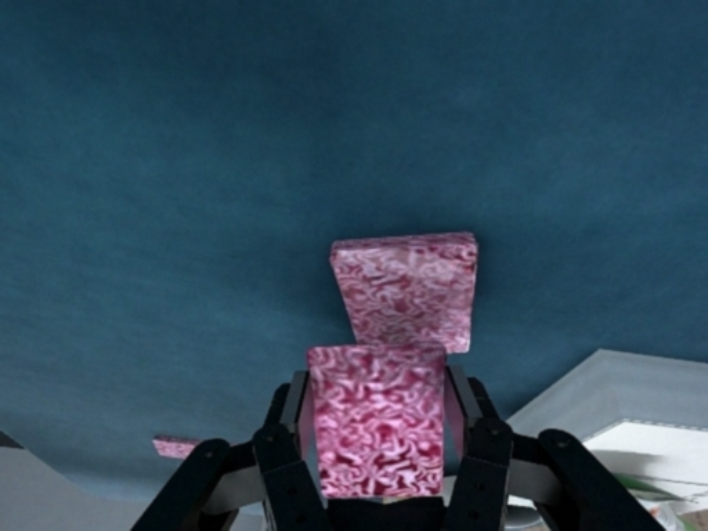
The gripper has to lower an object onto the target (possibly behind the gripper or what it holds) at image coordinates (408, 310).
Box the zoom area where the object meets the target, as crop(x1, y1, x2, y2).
crop(190, 141, 580, 531)
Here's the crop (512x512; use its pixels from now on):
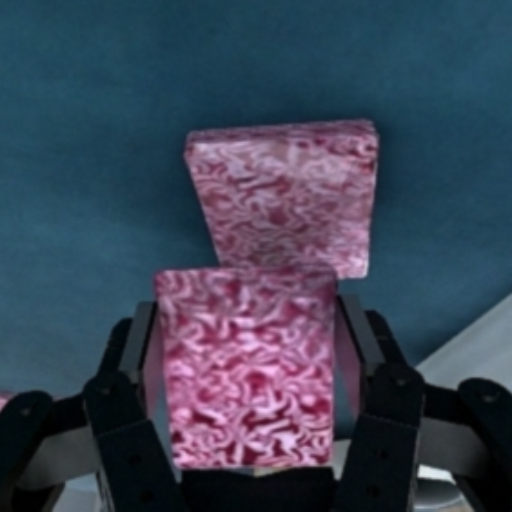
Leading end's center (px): (250, 371)
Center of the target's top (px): (288, 222)
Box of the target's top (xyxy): [181, 132, 382, 282]
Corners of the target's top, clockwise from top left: (181, 144), (382, 132), (367, 279), (225, 282)
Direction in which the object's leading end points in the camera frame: [0.01, -0.39, 0.92]
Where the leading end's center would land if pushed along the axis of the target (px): (253, 261)
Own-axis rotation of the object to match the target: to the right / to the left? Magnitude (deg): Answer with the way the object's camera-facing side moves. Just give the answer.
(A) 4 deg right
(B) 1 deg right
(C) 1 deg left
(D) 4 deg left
D
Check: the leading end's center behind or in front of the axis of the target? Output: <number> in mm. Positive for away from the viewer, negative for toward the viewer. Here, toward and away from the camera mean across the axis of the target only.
28.8
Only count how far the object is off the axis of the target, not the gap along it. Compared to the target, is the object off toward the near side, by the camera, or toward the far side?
Toward the far side, 28.8 mm.
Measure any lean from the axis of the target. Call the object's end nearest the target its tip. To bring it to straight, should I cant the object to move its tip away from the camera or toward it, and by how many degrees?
Tip toward the camera, 28°
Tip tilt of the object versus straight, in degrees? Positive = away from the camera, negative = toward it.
+28°
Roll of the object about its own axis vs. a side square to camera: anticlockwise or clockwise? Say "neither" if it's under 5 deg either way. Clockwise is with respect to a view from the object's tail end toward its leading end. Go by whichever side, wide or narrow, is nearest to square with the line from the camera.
neither
